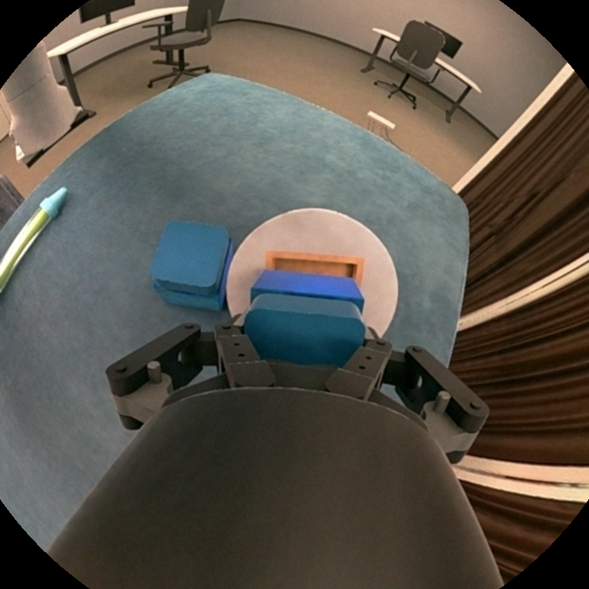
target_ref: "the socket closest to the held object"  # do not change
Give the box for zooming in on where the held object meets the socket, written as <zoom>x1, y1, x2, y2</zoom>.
<zoom>200, 190, 400, 390</zoom>
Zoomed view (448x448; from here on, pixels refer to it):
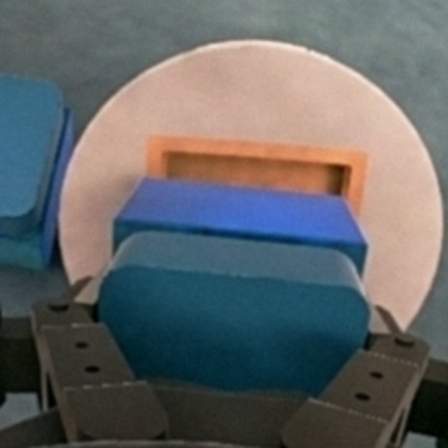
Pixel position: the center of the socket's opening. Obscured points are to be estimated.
(249, 246)
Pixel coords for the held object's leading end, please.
(234, 279)
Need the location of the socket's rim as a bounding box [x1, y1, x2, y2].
[158, 150, 352, 330]
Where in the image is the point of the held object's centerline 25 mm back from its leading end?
(231, 318)
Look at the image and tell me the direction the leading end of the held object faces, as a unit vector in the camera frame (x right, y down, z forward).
[0.07, -0.36, 0.93]
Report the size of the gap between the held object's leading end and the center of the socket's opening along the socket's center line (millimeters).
18.4
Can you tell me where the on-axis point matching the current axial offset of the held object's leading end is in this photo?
(248, 268)
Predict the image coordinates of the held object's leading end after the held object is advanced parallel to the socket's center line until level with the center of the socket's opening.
(236, 256)
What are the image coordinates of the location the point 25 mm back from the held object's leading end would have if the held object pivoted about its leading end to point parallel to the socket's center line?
(230, 319)
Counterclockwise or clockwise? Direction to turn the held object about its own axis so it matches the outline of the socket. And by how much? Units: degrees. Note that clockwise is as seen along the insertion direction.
1° counterclockwise
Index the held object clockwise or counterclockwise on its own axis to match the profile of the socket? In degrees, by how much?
1° counterclockwise
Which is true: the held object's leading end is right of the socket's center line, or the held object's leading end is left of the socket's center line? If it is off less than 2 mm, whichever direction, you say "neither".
left
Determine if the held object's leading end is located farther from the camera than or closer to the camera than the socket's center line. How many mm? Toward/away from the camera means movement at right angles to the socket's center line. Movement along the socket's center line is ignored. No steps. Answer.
4.4 mm farther
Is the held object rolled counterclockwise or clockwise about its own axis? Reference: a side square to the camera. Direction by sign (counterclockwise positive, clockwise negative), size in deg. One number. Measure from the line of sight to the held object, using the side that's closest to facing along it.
-1
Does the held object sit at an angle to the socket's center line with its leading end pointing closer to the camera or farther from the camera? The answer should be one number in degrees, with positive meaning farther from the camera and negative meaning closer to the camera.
0
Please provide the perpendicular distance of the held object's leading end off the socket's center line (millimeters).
6.2
